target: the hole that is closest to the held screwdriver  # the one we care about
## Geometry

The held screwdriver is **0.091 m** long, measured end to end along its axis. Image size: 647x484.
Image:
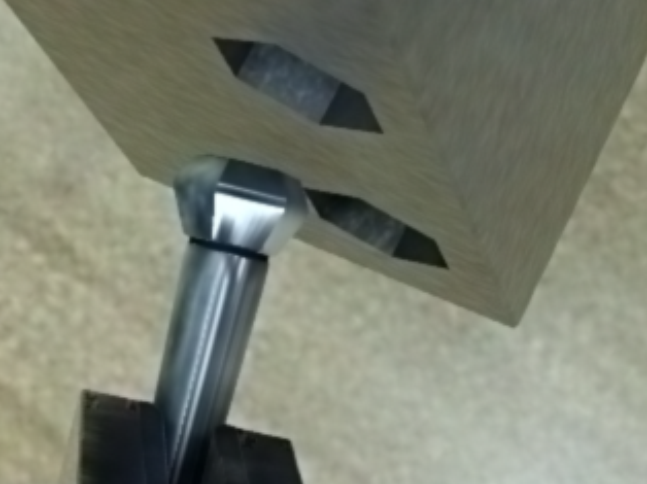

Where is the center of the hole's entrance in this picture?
(297, 85)
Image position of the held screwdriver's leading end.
(249, 164)
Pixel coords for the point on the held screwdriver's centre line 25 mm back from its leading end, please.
(182, 443)
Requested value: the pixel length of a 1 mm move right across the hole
11.6
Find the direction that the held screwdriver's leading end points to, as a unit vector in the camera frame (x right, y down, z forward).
[0.23, -0.97, 0.08]
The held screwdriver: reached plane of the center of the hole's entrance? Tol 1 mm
No
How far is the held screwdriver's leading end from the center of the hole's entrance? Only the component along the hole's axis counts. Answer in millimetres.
7 mm
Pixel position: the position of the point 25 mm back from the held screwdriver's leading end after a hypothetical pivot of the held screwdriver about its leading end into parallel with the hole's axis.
(115, 417)
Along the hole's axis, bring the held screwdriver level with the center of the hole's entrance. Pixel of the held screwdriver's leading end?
(284, 96)
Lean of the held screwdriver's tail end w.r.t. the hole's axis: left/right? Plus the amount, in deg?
Right, 14°
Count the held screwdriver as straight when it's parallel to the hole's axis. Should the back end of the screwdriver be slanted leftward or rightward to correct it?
It should be slanted leftward.
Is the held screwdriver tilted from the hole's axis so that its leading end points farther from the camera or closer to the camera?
Closer
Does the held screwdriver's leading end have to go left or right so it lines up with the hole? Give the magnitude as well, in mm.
Right, 1 mm
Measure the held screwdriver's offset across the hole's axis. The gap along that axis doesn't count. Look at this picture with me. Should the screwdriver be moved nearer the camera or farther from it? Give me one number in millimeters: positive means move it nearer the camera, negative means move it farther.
+5 mm
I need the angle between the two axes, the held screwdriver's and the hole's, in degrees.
18°
